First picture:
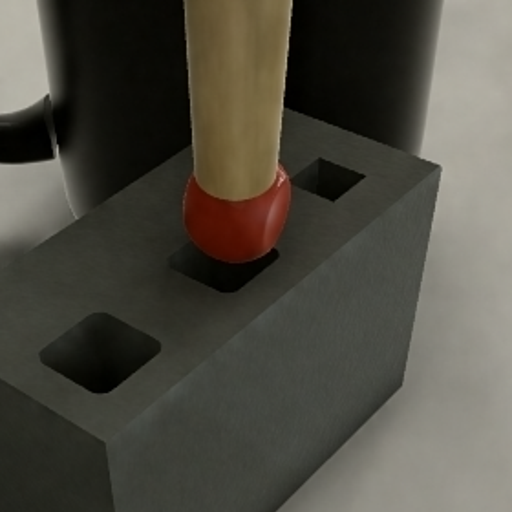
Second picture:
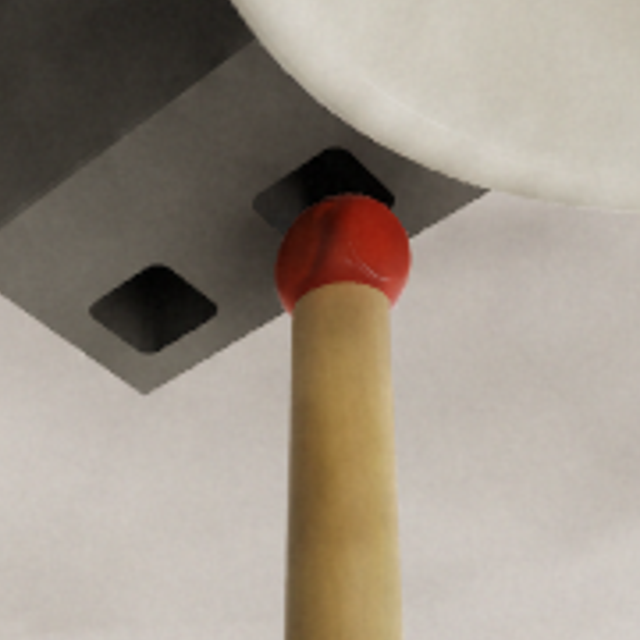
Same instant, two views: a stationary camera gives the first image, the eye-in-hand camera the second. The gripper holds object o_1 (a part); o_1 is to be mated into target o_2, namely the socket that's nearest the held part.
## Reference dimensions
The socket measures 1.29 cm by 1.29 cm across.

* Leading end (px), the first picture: [236, 240]
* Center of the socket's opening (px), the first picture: [222, 257]
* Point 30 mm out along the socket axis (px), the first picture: [221, 48]
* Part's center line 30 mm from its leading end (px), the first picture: [238, 45]
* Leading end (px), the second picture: [342, 216]
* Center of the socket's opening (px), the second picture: [323, 202]
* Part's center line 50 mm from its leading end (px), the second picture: [344, 620]
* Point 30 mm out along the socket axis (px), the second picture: [334, 414]
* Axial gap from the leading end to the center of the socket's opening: 2 mm
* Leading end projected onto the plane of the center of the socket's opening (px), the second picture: [341, 200]
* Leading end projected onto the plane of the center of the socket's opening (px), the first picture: [236, 255]

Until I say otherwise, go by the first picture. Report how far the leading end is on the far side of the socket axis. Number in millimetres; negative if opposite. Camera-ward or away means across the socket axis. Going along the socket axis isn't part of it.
1

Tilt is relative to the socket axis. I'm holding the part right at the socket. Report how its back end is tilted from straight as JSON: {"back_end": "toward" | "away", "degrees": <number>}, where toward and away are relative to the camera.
{"back_end": "toward", "degrees": 9}

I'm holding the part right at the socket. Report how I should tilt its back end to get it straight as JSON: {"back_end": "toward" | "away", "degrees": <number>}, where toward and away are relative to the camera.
{"back_end": "away", "degrees": 9}

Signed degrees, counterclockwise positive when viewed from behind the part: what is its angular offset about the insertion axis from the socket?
+14

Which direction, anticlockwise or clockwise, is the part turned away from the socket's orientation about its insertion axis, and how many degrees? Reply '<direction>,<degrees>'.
anticlockwise,14

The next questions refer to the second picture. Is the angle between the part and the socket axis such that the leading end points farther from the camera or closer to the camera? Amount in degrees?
Closer, 8°

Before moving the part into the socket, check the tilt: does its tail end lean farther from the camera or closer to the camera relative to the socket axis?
Farther

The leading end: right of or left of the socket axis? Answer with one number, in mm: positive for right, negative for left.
2
